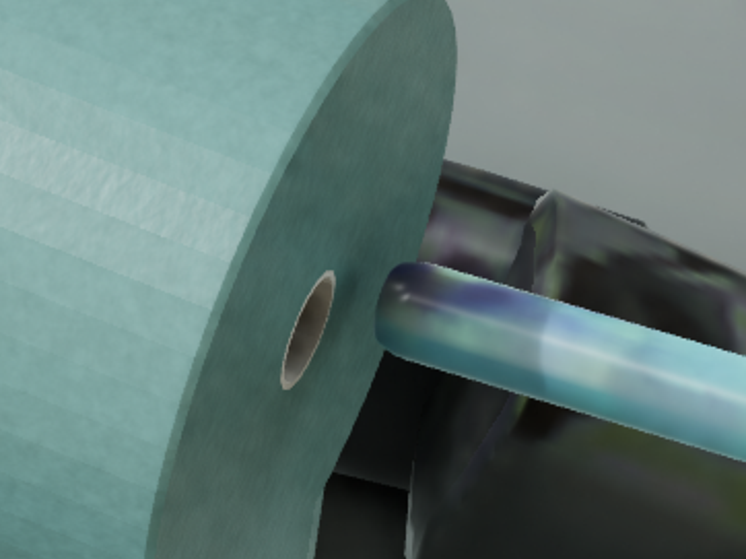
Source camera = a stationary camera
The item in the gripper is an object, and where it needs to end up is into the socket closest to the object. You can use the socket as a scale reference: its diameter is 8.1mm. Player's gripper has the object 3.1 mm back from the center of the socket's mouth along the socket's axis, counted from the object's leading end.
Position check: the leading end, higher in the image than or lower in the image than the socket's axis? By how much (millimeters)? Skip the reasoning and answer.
higher, 3.9 mm
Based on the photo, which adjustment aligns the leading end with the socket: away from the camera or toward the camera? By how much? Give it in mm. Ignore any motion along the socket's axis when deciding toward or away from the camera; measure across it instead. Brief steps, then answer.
Leading end at (387, 302), socket at (308, 330)
Gap along the axis ≈ 3.1 mm
Pushed straight in, it lands at (348, 286)
Its miss has a component of 21.9 px away from the camera
Scale that way ≈ 3.18 px/mm
Offset = 21.9 / 3.18 = 6.9 mm
=> toward, 6.9 mm
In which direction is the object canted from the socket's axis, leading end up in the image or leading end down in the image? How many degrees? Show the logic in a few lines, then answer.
Leading end at (387, 302)
20 mm back along its center line: (644, 379)
If it were straight, that would be at (641, 401)
The difference has a component of 21.9 px up in the image
At about 14.04 px/mm, that's 21.9 / 14.04 = 1.6 mm
Its tail end leans asin(1.6 / 20) = 5° that way, so its leading end points down in the image
=> down, 5°
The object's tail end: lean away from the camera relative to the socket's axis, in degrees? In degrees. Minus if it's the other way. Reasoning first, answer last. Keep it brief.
If it were straight, the object would be seen about 77° from end-on
It's seen about 73° from end-on
Its tail end leans 77 - 73 = 4° toward the camera, so its leading end points away from the camera
=> -4
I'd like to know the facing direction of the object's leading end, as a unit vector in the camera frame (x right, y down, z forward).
[-0.91, -0.27, 0.32]
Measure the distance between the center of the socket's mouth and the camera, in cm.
50.5 cm
